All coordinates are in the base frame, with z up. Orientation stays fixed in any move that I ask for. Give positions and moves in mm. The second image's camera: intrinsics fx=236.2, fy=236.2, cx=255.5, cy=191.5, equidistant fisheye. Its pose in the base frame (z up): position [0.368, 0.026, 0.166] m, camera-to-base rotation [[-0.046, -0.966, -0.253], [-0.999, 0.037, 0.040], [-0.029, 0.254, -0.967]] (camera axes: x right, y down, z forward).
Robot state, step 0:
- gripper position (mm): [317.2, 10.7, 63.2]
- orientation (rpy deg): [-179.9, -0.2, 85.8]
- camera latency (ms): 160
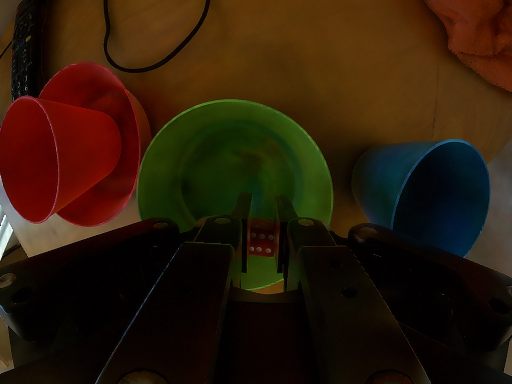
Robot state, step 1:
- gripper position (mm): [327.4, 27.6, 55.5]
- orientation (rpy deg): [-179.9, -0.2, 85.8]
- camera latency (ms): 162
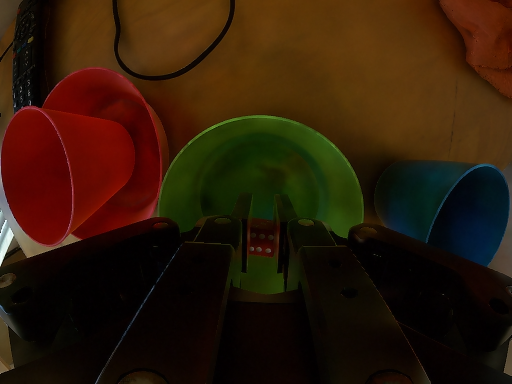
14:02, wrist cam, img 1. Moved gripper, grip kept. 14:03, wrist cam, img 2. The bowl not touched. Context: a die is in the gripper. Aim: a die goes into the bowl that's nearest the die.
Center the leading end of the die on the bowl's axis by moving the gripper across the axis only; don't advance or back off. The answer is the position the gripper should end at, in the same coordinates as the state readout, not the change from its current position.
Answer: [326.0, 28.1, 55.5]
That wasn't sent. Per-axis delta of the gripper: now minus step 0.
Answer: [10.2, 16.9, -7.7]
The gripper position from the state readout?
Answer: [327.4, 27.6, 55.5]
